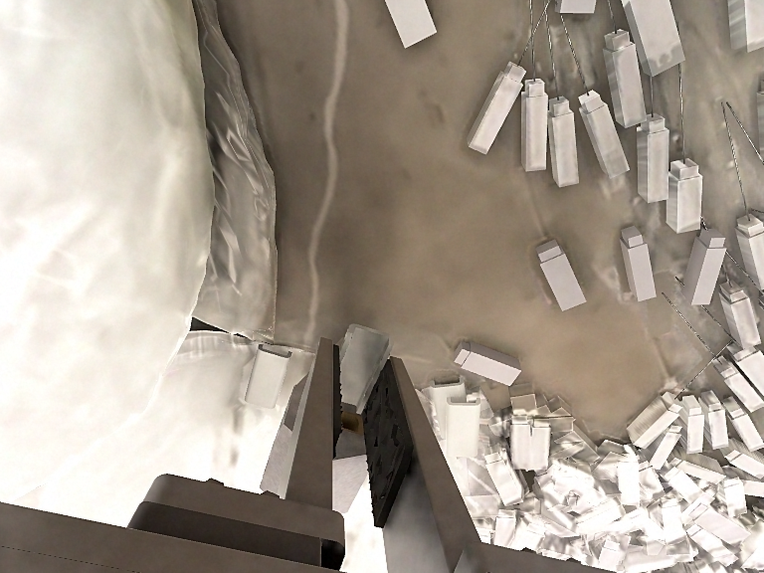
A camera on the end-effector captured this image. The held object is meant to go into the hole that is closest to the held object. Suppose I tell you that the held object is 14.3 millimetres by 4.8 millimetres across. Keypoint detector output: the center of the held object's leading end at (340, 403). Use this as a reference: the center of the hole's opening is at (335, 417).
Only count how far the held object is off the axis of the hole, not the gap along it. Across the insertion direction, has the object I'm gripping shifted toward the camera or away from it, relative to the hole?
It has shifted away from the camera.
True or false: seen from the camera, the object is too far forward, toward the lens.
False
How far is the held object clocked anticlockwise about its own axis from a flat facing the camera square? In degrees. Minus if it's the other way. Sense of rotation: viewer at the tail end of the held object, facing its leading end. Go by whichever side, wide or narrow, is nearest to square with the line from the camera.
12
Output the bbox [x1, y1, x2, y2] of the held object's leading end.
[319, 394, 361, 413]
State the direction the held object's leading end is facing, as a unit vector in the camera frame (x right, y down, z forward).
[-0.33, 0.78, 0.53]
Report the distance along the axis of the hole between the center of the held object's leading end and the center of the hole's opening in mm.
2.8 mm
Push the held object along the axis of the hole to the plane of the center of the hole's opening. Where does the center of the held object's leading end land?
(338, 409)
